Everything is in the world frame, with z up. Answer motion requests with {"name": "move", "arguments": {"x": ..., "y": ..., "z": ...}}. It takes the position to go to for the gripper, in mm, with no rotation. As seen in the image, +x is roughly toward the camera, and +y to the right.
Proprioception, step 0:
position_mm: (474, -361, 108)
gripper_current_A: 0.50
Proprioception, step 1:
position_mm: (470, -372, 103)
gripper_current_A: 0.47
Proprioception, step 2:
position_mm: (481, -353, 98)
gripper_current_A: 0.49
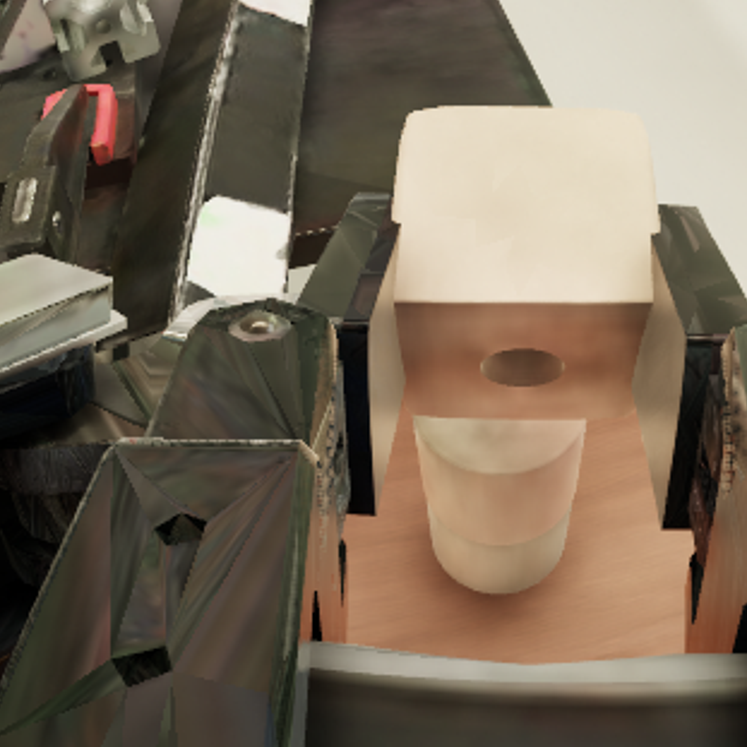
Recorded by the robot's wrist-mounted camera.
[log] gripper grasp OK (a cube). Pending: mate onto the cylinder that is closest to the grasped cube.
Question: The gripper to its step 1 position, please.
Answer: {"name": "move", "arguments": {"x": 470, "y": -372, "z": 103}}
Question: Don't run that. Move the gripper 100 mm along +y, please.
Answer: {"name": "move", "arguments": {"x": 481, "y": -253, "z": 98}}
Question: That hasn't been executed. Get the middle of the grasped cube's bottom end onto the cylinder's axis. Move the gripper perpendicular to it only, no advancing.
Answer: {"name": "move", "arguments": {"x": 476, "y": -356, "z": 98}}
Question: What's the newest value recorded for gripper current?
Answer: 0.49 A
